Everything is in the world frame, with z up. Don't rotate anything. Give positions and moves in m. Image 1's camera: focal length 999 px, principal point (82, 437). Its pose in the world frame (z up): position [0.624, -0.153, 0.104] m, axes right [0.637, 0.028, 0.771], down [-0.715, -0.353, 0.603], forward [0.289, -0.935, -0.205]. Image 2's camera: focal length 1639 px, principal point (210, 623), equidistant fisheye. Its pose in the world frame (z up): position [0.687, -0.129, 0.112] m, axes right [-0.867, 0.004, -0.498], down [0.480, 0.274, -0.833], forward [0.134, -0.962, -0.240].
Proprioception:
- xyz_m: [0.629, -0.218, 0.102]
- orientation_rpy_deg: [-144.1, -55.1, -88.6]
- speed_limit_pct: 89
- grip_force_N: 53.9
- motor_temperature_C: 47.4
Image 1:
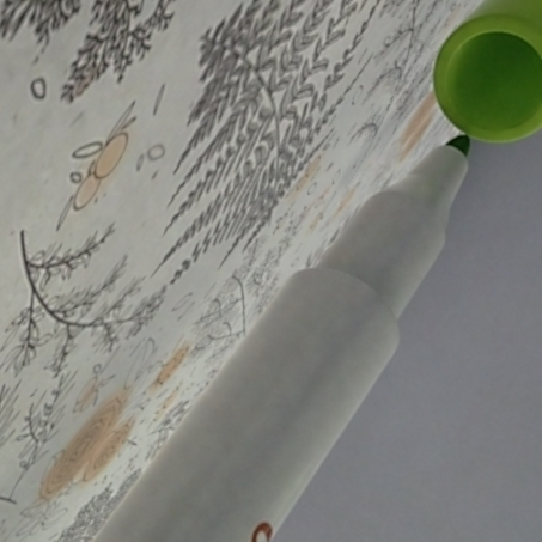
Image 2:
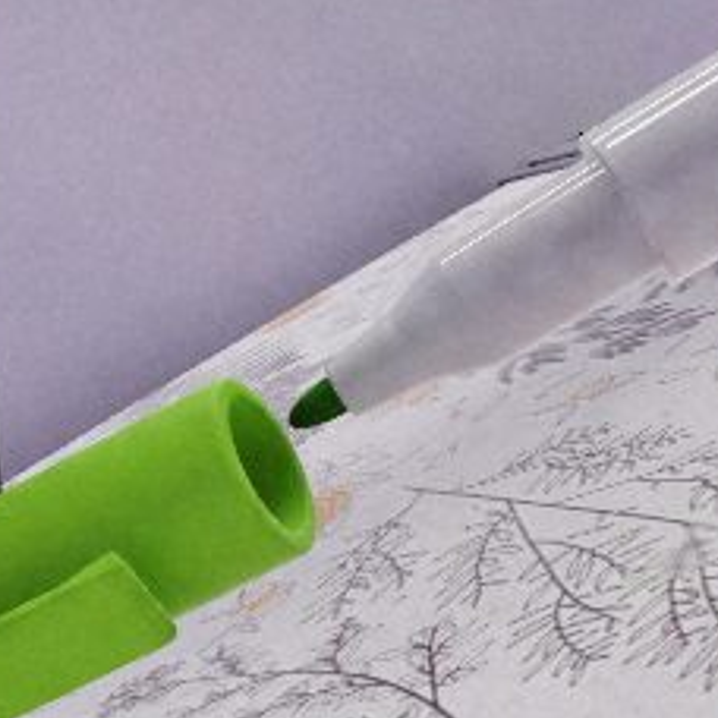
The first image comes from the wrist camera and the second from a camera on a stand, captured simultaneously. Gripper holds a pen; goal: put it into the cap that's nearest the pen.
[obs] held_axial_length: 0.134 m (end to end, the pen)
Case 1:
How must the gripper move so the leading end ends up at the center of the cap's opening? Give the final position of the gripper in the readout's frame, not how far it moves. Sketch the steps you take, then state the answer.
Now at [0.629, -0.218, 0.102]
Move by [0.002, 0.005, -0.001]
x: 0.629 + 0.002 = 0.631
y: -0.218 + 0.005 = -0.213
z: 0.102 - 0.001 = 0.101
Final answer: [0.631, -0.213, 0.101]

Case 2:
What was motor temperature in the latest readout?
47.4 C
